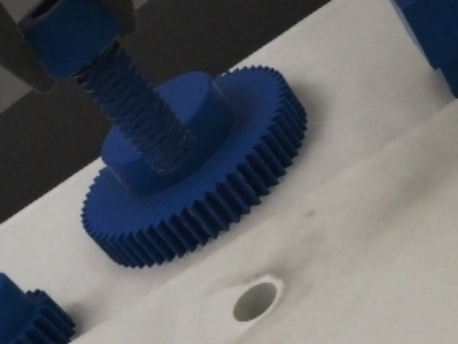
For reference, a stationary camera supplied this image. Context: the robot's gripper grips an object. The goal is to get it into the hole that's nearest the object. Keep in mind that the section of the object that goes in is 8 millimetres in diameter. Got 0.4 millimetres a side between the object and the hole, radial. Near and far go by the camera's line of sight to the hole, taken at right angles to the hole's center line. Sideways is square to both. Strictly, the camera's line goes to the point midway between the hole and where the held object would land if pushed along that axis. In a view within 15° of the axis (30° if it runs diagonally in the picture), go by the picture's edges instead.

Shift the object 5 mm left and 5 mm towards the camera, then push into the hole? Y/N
No. That move goes the wrong way. Shift the object 5 mm left and 5 mm away from the camera. Then guide it straight in.
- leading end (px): (176, 156)
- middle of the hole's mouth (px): (254, 301)
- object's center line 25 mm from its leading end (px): (62, 21)
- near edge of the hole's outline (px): (263, 312)
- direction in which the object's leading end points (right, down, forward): [0.54, 0.63, 0.55]
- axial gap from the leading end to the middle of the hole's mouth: 32 mm
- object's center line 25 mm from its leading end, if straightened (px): (66, 19)
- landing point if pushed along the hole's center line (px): (287, 295)
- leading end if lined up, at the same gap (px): (142, 167)
